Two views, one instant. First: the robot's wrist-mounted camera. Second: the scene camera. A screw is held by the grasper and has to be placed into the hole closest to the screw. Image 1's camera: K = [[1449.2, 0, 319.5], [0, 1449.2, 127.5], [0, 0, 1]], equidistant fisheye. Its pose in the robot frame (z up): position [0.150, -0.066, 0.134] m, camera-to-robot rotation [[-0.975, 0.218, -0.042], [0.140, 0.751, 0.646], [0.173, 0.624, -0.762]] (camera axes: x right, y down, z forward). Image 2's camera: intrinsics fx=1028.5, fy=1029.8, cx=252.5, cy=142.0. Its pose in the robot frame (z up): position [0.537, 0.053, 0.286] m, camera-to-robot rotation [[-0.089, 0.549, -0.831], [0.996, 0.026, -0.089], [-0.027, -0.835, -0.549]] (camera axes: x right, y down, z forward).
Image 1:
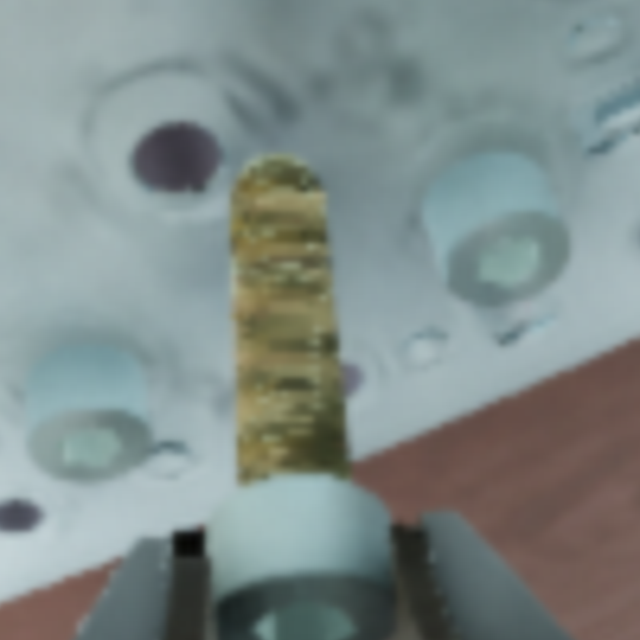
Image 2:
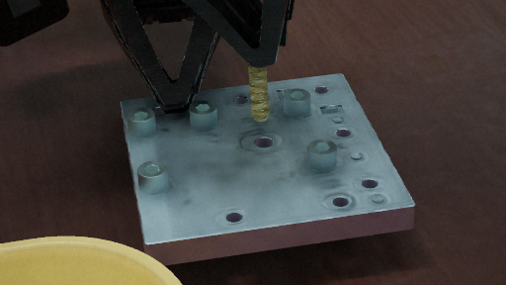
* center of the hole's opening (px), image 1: (178, 160)
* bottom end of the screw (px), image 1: (278, 179)
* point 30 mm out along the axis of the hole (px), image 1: (219, 419)
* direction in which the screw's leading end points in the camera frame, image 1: [-0.06, -0.63, 0.78]
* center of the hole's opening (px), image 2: (263, 142)
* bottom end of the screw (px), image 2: (260, 117)
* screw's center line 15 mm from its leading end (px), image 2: (258, 90)
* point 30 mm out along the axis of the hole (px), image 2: (262, 83)
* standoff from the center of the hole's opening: 0.8 cm
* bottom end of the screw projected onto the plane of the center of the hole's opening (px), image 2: (261, 132)
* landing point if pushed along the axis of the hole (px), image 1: (264, 123)
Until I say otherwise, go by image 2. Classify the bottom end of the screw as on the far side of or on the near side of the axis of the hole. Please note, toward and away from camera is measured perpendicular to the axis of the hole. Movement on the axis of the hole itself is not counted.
far side
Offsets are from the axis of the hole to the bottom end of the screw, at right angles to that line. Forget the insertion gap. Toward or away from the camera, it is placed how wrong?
Too far away from the camera
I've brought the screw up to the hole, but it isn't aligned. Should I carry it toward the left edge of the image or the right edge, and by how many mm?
The right edge, 1 mm
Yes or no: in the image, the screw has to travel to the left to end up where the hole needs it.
No
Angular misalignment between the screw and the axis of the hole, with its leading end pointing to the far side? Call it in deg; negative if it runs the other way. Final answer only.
6
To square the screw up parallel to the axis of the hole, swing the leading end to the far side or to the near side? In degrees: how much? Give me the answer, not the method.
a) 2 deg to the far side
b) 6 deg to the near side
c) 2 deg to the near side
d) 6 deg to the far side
b
